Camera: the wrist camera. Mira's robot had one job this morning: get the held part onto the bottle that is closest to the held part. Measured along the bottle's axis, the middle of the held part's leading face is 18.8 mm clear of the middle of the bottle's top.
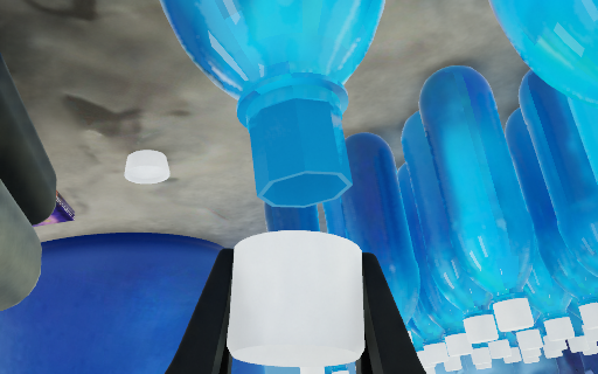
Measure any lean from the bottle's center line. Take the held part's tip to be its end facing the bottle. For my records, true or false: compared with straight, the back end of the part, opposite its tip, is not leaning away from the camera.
True
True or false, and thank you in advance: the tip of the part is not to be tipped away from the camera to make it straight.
True
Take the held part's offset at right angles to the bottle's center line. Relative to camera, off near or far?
Near
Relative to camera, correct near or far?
Far
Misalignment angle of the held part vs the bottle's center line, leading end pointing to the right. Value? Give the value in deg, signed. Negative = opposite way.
8
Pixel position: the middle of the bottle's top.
x=305, y=190
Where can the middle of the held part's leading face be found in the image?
x=297, y=254
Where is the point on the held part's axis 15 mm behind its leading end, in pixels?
x=296, y=316
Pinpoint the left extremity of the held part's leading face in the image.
x=234, y=254
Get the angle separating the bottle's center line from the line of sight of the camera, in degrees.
68
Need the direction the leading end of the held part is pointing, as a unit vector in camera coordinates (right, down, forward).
[0.02, -0.90, 0.44]
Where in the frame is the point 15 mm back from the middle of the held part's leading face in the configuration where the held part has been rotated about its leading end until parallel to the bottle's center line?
x=306, y=316
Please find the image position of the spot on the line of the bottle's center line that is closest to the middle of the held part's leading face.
x=315, y=259
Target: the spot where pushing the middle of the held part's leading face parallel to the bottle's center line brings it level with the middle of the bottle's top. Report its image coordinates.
x=287, y=182
